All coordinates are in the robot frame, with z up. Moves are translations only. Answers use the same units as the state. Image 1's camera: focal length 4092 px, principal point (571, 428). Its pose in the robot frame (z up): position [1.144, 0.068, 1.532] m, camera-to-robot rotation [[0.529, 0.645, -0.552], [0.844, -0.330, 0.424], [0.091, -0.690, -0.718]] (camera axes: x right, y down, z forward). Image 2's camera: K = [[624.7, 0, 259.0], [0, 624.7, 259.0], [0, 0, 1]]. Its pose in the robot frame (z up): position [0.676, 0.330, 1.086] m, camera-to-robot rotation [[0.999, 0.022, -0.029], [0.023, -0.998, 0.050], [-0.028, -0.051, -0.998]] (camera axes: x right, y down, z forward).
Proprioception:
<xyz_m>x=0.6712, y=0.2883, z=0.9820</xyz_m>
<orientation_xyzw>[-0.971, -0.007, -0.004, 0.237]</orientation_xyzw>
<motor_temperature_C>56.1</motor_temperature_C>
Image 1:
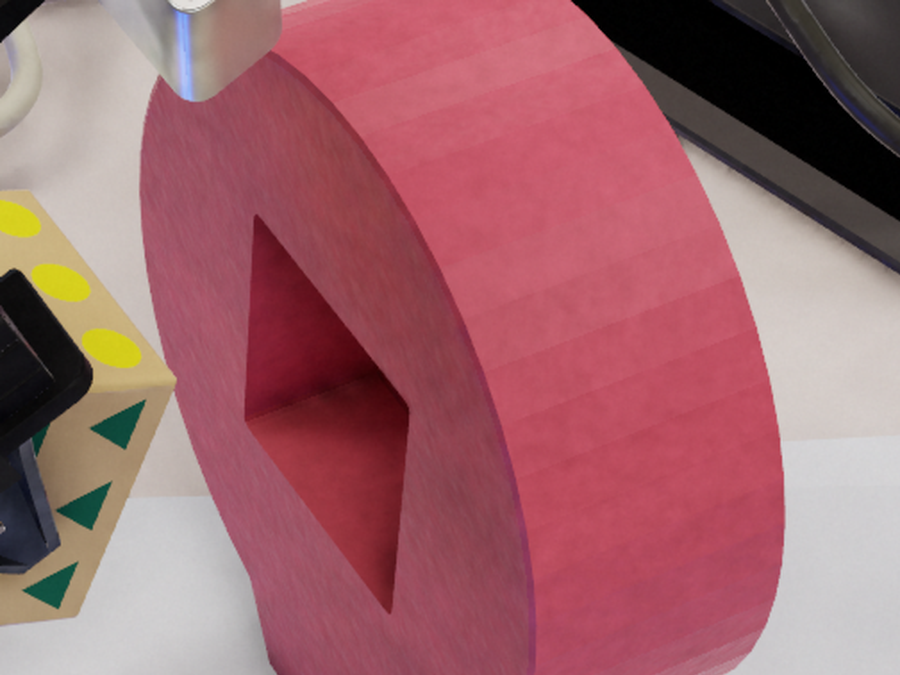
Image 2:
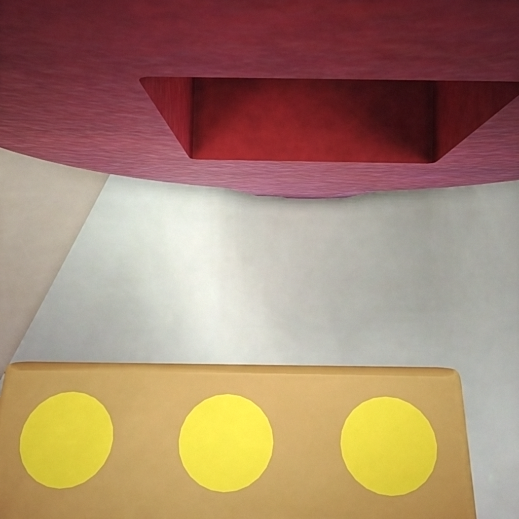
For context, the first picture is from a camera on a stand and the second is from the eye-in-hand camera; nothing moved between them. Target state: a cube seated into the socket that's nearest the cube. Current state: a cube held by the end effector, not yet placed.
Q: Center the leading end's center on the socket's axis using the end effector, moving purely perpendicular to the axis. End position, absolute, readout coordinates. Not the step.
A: x=0.6841, y=0.2883, z=0.9668
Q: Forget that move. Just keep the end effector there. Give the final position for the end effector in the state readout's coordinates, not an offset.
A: x=0.6712, y=0.2883, z=0.9820
